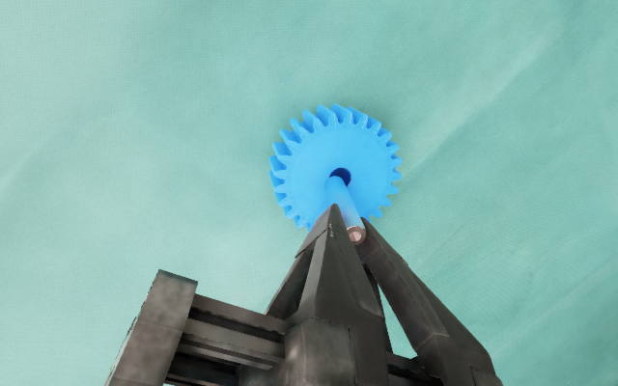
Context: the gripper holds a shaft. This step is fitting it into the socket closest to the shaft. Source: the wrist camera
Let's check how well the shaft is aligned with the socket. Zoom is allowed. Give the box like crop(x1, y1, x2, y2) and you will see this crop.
crop(300, 140, 400, 240)
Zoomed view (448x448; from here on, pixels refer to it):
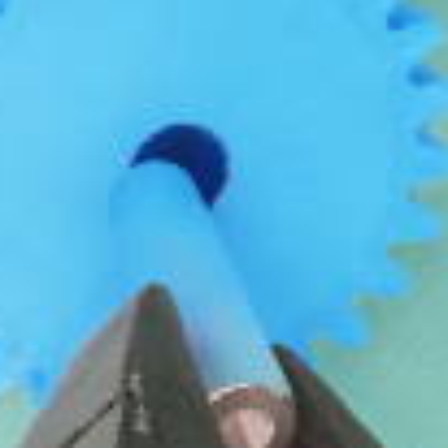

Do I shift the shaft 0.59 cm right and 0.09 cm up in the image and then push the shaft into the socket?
Not yet. Swing the shaft's rear end 4 degrees right and 7 degrees up in the image, pivoting on its leading end. Then make that move, and guide it straight in.
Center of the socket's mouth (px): [180, 174]
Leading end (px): [151, 200]
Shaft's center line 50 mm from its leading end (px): [244, 431]
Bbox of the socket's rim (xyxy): [132, 127, 228, 221]
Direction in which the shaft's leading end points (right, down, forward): [-0.13, -0.50, 0.86]
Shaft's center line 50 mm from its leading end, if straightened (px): [284, 374]
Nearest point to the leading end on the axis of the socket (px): [194, 190]
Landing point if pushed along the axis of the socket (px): [138, 183]
